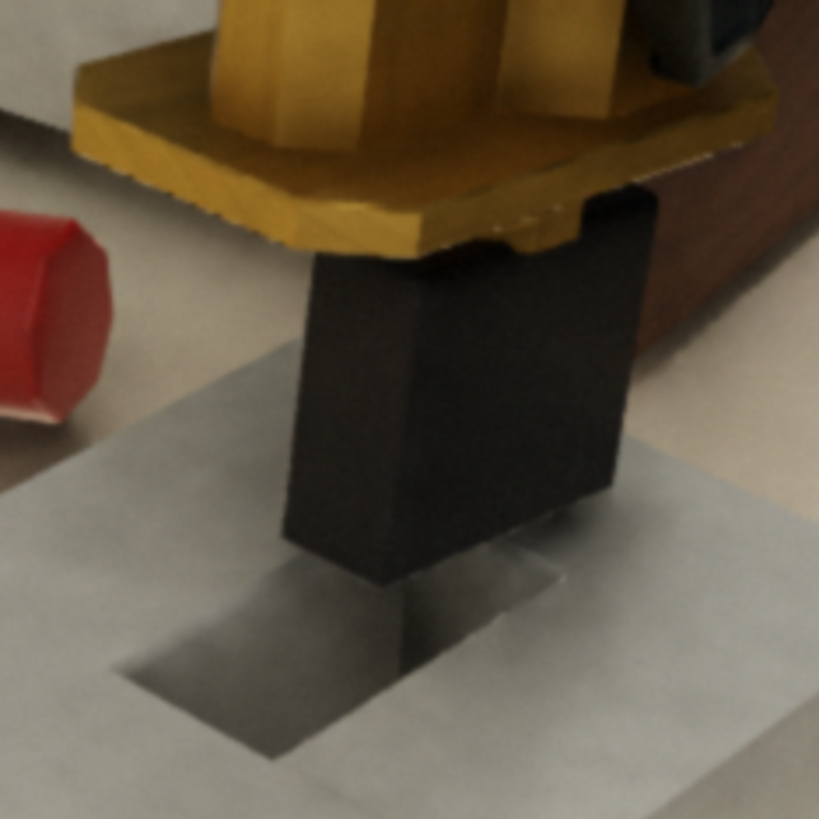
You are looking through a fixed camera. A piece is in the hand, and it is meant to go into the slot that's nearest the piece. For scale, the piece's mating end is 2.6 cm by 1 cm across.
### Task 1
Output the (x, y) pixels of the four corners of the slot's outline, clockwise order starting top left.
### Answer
(116, 668), (408, 494), (563, 570), (274, 756)

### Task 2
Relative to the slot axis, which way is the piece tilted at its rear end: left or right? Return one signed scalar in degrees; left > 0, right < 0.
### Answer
-4

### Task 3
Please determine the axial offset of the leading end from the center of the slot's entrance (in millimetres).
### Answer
3.5 mm

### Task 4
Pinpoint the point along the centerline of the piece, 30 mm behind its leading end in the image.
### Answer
(506, 107)

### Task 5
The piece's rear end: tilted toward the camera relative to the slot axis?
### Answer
no

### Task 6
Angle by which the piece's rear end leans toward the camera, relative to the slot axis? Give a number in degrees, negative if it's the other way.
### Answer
-6

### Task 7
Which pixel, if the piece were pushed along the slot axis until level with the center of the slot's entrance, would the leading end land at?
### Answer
(446, 560)

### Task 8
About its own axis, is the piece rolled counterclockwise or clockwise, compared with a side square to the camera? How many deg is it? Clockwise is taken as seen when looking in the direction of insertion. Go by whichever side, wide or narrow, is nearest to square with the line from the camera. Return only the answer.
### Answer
clockwise, 36 degrees

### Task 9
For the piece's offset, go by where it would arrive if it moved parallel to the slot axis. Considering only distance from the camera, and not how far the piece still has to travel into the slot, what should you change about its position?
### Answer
Move it closer to the camera

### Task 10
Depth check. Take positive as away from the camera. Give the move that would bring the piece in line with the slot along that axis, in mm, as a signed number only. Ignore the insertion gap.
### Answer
-7.8

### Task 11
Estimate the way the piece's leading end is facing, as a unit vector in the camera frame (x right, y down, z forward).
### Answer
[-0.10, 0.87, 0.48]

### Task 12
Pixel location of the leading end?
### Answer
(449, 518)

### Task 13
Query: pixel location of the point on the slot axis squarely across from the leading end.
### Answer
(347, 575)

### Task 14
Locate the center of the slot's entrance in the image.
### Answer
(345, 618)
